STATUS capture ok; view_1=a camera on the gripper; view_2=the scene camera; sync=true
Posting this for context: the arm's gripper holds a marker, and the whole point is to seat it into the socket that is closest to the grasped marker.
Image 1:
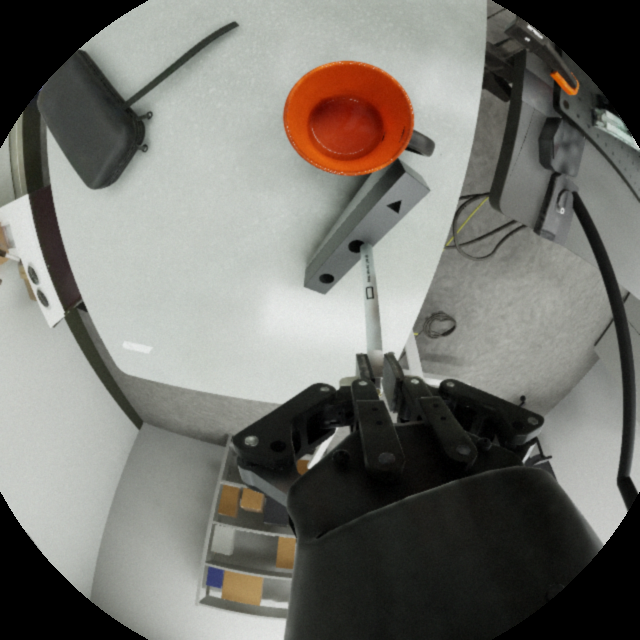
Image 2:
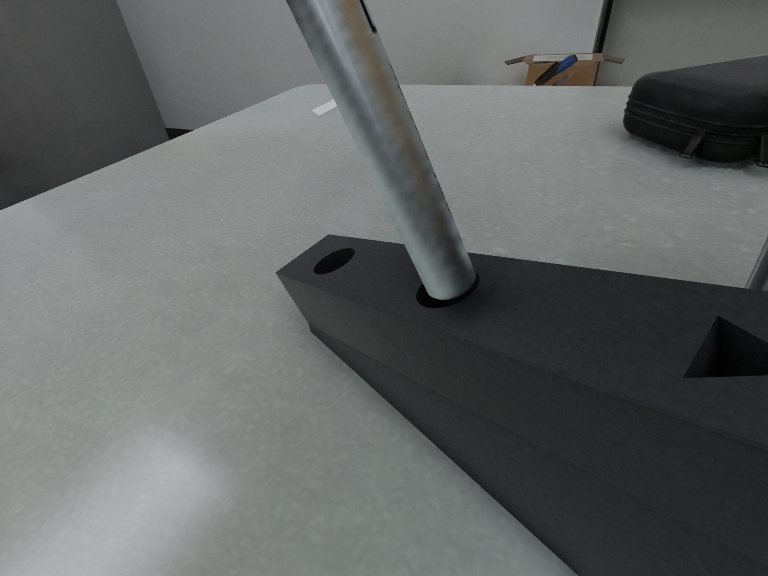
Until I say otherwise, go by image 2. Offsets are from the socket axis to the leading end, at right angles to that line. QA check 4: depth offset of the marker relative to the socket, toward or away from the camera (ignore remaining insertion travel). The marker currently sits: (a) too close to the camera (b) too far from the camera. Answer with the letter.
a
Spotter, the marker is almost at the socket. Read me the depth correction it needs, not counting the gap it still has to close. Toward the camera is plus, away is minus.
-8.5 mm
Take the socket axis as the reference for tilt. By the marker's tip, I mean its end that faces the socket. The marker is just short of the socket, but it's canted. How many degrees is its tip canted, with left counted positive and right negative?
-2°
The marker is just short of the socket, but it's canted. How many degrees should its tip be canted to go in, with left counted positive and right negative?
+2°
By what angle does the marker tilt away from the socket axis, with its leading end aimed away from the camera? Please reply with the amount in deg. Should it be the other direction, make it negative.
-1
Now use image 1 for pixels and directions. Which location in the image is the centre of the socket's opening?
(356, 246)
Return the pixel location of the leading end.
(365, 247)
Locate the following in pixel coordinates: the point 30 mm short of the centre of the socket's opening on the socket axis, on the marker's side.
(358, 270)
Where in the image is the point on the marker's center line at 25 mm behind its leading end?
(368, 268)
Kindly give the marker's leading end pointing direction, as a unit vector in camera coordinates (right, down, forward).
[0.04, -0.87, 0.49]
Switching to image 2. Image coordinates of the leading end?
(452, 286)
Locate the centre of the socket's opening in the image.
(447, 286)
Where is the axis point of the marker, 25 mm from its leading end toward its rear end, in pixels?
(405, 180)
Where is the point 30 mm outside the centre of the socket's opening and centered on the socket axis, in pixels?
(399, 169)
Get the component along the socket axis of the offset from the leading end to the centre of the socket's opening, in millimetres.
4.9
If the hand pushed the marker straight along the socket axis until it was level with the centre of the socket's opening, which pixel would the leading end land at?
(459, 303)
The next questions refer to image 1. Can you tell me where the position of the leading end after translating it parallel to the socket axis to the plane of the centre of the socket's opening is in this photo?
(365, 243)
